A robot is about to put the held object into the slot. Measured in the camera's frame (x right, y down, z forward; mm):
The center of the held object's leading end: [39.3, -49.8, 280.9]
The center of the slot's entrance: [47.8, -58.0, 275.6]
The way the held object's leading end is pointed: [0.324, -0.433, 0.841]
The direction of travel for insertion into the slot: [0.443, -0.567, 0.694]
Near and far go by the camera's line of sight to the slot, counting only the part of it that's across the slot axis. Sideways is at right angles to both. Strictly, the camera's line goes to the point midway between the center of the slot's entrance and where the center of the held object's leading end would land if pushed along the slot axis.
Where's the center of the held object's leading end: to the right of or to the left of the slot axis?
left
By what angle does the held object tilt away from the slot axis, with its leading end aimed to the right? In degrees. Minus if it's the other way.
-1
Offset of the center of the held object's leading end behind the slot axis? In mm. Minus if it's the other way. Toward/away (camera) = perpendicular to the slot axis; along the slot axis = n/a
+11.9
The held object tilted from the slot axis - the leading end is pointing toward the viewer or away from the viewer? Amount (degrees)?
away, 13°
